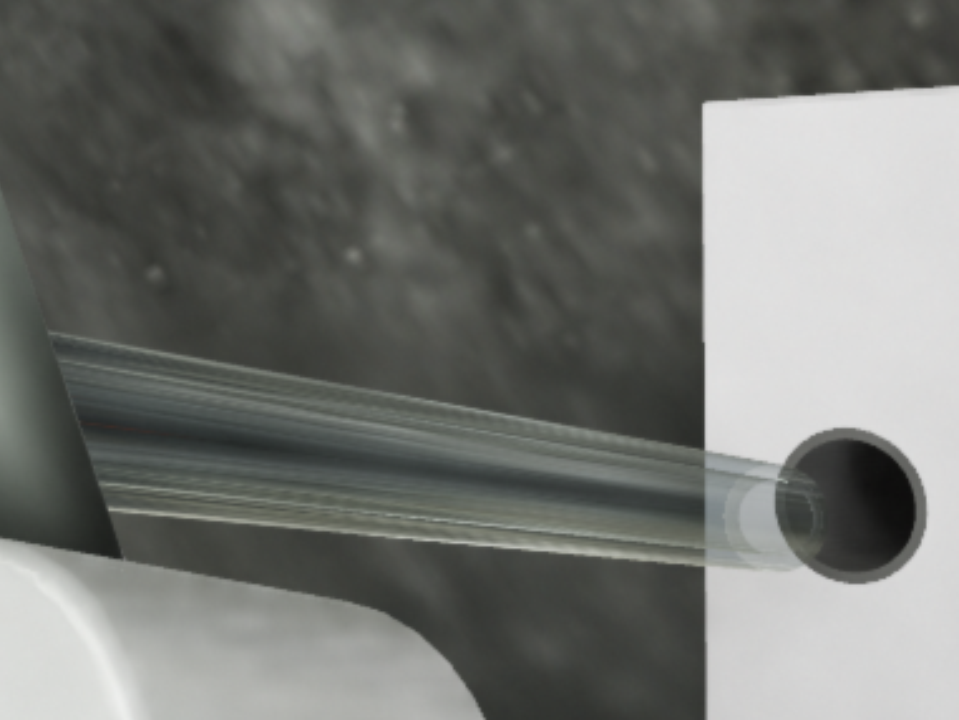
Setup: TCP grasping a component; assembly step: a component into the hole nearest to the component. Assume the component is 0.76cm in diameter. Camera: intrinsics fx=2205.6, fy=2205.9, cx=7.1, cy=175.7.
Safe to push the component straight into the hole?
No. Tilt the component's rear end 6° down in the image and 3° farther from the camera, pivoting on its leading end. Then guide it straight in.
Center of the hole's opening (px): [849, 505]
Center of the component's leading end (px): [776, 518]
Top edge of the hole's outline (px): [837, 439]
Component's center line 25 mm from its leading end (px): [614, 495]
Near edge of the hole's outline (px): [914, 498]
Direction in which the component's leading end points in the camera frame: [0.66, 0.17, 0.73]
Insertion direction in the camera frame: [0.69, 0.06, 0.72]
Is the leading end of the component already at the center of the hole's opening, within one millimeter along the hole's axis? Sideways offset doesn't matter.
No
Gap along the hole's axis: 12.3 mm
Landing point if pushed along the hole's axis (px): [849, 510]
